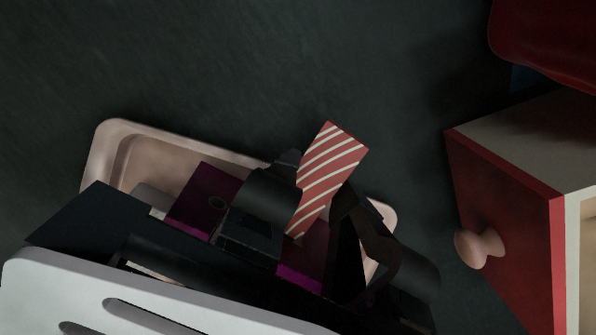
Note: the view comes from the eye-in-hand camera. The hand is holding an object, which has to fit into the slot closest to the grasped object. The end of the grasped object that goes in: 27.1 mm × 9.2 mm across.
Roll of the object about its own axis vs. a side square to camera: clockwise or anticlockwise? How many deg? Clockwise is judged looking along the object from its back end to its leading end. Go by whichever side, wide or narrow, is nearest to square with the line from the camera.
8° anticlockwise

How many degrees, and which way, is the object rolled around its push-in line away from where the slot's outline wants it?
12° clockwise.

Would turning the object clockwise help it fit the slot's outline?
No.

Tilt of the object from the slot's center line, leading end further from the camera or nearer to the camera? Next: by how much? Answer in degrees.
0°

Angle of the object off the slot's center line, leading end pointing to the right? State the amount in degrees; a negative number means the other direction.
-1

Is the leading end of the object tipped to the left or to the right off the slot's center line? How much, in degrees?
1° left

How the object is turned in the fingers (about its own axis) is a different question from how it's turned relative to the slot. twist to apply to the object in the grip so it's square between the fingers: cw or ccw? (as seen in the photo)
ccw

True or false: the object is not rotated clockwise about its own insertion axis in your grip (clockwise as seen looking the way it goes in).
False
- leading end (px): (281, 226)
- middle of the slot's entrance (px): (279, 231)
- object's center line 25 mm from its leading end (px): (302, 197)
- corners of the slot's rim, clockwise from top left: (260, 217), (297, 234), (298, 244), (258, 226)
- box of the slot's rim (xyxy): [258, 217, 298, 244]
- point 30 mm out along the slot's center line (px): (303, 195)
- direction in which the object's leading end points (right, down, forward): [-0.52, 0.77, 0.36]
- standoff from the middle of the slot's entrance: 3.0 mm
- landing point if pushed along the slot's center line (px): (278, 230)
